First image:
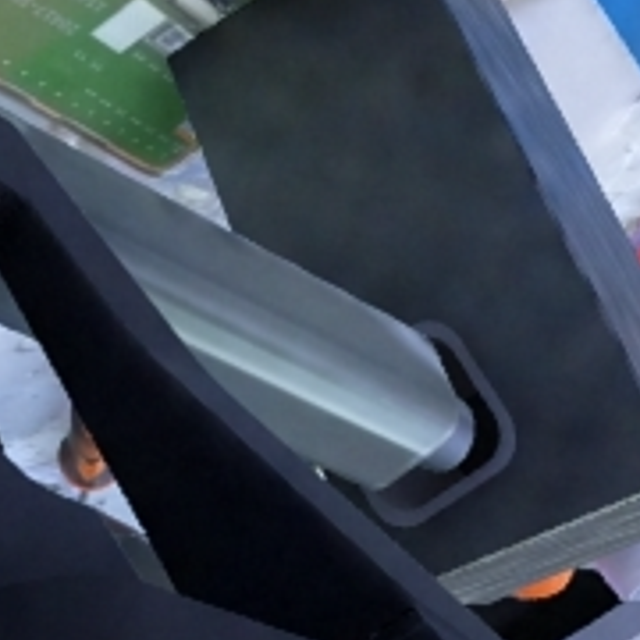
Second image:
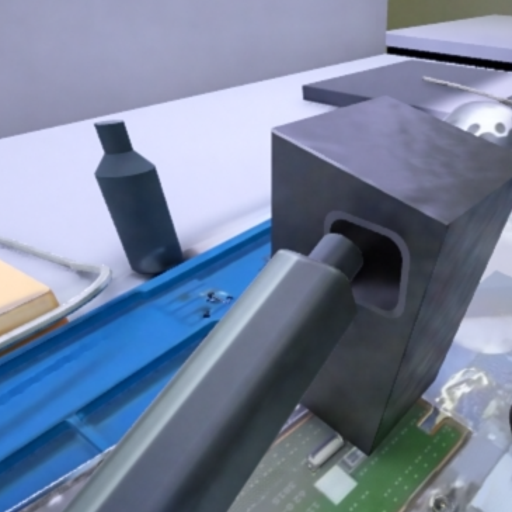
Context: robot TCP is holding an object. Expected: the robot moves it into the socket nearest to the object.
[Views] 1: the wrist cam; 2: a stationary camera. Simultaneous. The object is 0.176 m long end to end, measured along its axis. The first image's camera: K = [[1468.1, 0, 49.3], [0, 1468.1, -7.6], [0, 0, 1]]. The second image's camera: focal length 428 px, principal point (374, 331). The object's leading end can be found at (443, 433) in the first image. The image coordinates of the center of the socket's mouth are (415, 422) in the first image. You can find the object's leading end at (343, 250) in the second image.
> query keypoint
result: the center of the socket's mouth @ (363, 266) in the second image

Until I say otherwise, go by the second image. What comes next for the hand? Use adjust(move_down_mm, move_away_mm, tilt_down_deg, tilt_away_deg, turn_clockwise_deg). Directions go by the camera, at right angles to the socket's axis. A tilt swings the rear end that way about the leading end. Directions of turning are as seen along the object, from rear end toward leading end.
adjust(5.0, 0.4, -18, -9, 0)
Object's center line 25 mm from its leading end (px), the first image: (312, 369)
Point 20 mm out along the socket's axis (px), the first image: (350, 409)
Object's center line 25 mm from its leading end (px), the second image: (273, 345)
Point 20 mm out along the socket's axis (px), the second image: (298, 311)
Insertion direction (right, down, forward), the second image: [0.59, -0.51, 0.63]
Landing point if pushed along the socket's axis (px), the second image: (352, 245)
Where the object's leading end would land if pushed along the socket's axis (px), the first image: (451, 435)
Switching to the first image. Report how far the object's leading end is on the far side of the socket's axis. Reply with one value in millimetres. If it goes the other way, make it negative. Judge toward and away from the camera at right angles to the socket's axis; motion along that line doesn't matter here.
-5.0
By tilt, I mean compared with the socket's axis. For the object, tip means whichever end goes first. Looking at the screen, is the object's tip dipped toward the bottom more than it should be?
Yes
